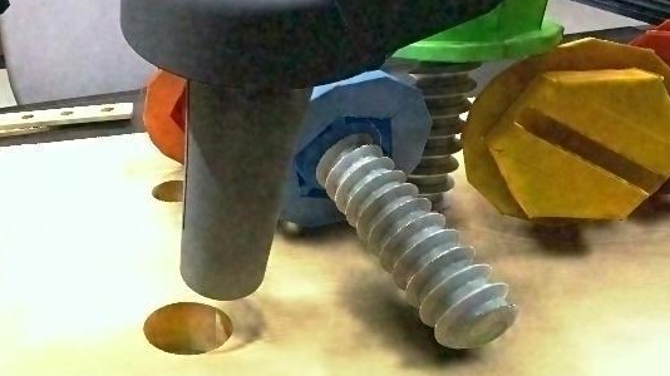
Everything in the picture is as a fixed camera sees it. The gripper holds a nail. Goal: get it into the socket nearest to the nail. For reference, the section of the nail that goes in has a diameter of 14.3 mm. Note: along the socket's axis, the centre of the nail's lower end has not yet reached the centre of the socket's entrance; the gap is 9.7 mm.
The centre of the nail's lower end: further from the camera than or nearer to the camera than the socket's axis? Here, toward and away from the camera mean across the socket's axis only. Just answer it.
further

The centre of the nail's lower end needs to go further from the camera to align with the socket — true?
no

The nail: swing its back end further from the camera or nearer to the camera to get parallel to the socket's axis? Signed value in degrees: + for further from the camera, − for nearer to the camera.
15
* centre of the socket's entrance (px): (187, 326)
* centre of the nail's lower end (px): (221, 270)
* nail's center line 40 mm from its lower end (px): (252, 55)
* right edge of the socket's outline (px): (232, 326)
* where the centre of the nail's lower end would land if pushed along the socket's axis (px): (221, 316)
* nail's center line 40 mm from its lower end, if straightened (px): (218, 27)
